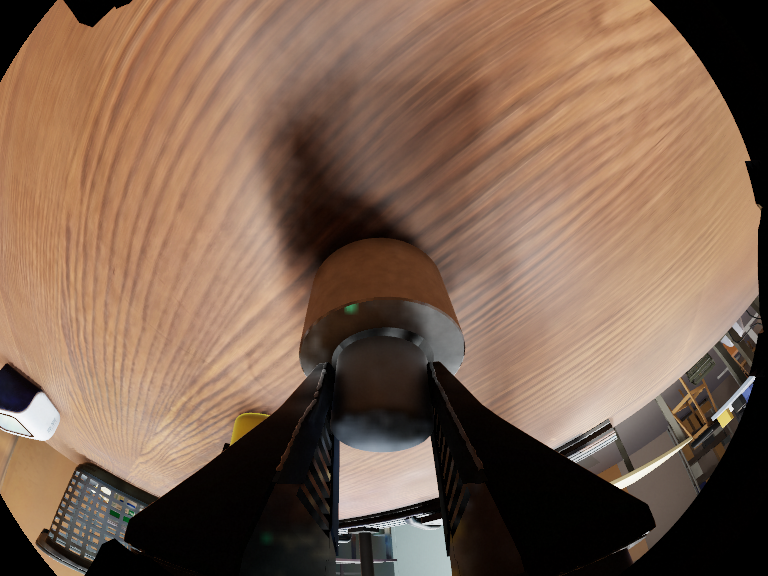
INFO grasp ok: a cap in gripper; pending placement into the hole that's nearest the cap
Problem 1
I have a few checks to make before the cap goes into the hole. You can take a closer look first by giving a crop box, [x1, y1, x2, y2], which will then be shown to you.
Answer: [300, 250, 500, 450]
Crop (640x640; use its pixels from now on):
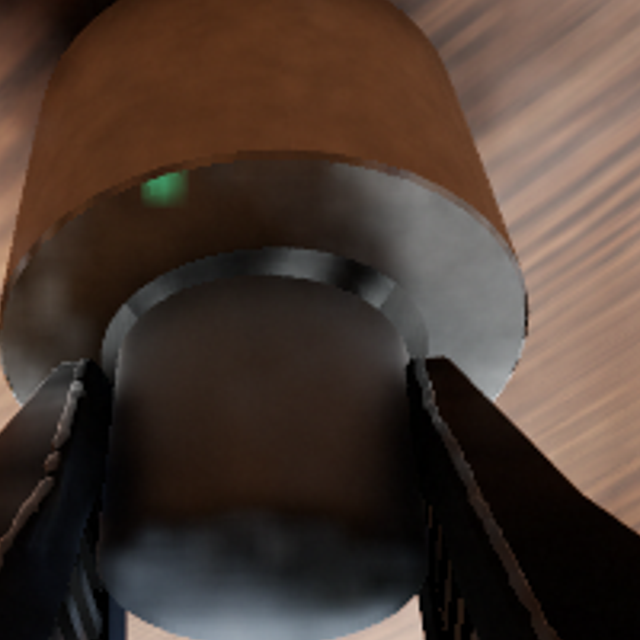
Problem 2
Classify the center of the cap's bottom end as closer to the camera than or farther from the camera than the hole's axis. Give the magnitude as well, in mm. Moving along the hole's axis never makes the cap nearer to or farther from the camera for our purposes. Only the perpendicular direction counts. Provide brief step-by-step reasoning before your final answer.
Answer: Leading end at [263, 377], hole at [265, 365]
Gap along the axis ≈ 1.9 mm
Pushed straight in, it lands at [262, 364]
Its miss has a component of 1.6 px closer to the camera
Scale that way ≈ 5.63 px/mm
Offset = 1.6 / 5.63 = 0.3 mm
So: closer, 0.3 mm
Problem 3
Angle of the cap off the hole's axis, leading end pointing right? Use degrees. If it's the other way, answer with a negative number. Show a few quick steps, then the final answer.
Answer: Leading end at [263, 377]
20 mm back along its center line: [263, 533]
If it were straight, that would be at [275, 534]
The difference has a component of 11.5 px left
At about 10.34 px/mm, that's 11.5 / 10.34 = 1.1 mm
Its rear end leans asin(1.1 / 20) = 3° that way, so its leading end points right
So: 3
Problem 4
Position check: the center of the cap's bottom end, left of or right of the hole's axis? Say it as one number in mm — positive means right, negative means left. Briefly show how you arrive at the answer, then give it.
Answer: Leading end at [263, 377], hole at [265, 365]
Gap along the axis ≈ 1.9 mm
Pushed straight in, it lands at [262, 364]
Its miss has a component of 3.5 px left
Scale that way ≈ 8.96 px/mm
Offset = 3.5 / 8.96 = 0.4 mm
So: -0.4
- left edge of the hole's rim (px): [103, 375]
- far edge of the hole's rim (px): [272, 456]
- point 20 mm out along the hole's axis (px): [277, 519]
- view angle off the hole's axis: 51°
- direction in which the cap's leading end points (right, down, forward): [0.00, -0.58, 0.81]
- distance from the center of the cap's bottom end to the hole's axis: 0.5 mm
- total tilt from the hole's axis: 3°
